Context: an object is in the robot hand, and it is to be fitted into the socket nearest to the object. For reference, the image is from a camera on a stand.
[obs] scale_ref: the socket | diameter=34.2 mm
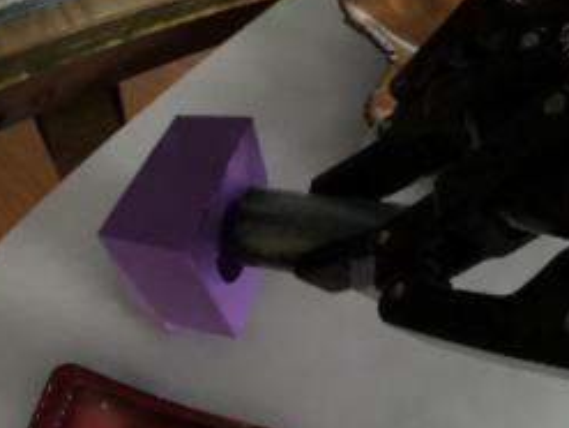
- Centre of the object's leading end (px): [244, 224]
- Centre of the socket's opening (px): [234, 241]
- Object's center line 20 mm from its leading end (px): [294, 232]
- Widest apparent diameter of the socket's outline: 85 px
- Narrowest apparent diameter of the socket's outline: 33 px
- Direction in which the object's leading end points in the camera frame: [-0.97, -0.10, 0.22]
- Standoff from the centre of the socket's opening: 2.7 mm
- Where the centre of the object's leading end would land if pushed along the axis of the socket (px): [238, 224]
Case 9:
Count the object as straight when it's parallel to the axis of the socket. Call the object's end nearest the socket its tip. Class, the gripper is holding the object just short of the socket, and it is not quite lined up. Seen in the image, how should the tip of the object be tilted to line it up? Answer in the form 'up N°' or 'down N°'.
down 3°
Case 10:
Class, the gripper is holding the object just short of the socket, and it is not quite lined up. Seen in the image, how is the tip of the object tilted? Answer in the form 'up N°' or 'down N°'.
up 3°
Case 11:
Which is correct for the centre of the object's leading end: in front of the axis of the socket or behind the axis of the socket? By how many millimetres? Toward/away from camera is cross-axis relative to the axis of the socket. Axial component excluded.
Unclear from this view: probably between 6.0 mm in front and 5.0 mm behind. I'd look again from closer, or from another side.
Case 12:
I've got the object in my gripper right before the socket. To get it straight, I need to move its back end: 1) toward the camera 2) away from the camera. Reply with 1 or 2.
1
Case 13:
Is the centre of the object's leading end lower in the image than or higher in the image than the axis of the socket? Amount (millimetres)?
7.1 mm higher
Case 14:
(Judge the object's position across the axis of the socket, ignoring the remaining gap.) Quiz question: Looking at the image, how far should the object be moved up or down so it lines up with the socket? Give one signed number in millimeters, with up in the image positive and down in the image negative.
-7.1 mm
